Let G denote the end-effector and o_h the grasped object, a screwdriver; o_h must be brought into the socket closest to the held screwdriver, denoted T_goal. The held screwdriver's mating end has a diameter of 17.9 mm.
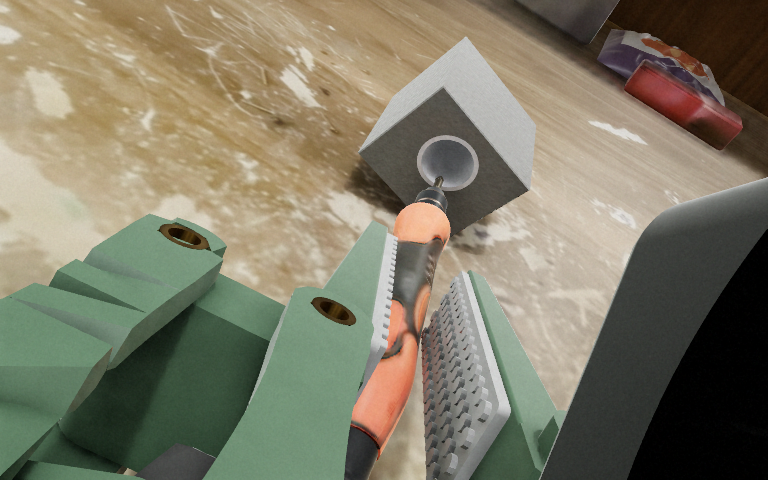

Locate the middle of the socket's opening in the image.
(447, 164)

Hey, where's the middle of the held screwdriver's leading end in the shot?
(440, 176)

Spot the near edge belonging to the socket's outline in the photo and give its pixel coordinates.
(455, 141)

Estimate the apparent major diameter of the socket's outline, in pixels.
53

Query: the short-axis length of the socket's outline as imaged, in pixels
47

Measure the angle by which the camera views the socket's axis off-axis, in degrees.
29

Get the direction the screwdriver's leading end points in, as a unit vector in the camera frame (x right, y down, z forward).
[0.25, -0.58, 0.78]

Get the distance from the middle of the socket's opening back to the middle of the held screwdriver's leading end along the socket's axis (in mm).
2.9

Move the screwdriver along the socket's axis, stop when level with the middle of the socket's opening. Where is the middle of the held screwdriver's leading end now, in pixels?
(442, 172)

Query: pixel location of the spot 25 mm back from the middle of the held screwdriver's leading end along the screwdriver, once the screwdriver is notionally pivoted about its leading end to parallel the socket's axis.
(428, 212)

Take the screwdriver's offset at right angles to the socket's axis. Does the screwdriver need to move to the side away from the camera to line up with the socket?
No

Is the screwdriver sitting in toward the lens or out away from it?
out

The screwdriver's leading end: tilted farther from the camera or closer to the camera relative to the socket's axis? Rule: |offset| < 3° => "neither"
neither

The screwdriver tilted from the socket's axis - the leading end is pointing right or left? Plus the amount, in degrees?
0°
